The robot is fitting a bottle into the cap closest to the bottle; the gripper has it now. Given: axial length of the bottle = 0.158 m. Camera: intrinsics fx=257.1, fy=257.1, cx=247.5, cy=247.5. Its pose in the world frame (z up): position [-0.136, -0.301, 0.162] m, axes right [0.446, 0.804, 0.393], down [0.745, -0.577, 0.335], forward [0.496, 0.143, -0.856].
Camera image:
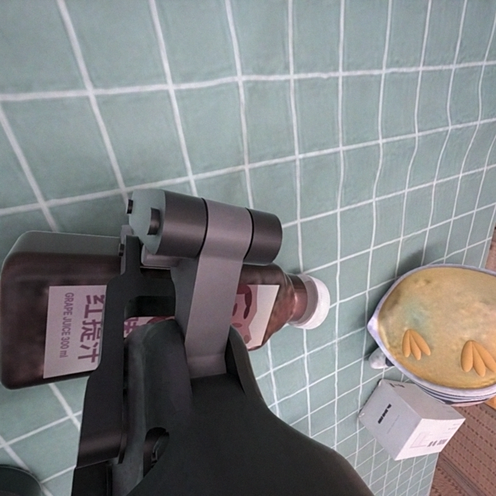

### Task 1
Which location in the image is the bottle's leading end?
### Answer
(290, 297)

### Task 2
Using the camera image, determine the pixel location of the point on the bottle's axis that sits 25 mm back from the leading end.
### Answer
(263, 298)

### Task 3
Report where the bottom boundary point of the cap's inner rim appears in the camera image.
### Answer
(291, 323)

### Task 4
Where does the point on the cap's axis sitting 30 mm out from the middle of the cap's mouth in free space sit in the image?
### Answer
(267, 291)

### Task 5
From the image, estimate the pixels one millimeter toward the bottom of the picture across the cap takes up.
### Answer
1.3

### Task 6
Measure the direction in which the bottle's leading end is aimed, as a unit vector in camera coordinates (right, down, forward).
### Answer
[0.83, 0.08, 0.56]

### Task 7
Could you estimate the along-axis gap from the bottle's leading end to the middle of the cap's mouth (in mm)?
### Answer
8.3

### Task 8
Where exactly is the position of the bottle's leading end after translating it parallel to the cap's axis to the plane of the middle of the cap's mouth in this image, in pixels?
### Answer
(298, 299)

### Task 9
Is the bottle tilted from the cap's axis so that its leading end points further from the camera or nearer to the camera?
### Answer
further

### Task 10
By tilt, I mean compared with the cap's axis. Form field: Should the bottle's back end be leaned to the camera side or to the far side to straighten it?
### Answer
The back end should be leaned 3° to the far side.

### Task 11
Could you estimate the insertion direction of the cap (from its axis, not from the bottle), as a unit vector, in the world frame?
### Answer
[0.84, 0.55, 0.00]

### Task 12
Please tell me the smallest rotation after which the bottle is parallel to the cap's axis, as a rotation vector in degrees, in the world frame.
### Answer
[4, -6, -11]
